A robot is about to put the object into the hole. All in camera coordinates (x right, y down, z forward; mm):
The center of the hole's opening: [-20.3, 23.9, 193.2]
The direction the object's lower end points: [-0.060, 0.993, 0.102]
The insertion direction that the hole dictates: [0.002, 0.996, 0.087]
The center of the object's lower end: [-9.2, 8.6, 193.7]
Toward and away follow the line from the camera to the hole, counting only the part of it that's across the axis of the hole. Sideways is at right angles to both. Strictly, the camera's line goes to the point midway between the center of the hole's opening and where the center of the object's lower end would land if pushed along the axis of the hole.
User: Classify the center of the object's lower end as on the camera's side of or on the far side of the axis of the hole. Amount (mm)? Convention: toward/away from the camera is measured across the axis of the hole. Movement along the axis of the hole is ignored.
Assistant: 1.0 mm to the far side
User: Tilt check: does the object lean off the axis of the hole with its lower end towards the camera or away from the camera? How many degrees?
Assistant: 1° away
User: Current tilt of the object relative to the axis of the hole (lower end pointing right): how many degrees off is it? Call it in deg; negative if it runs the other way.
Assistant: -3
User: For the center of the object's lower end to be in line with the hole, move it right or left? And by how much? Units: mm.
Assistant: 11.2 mm left
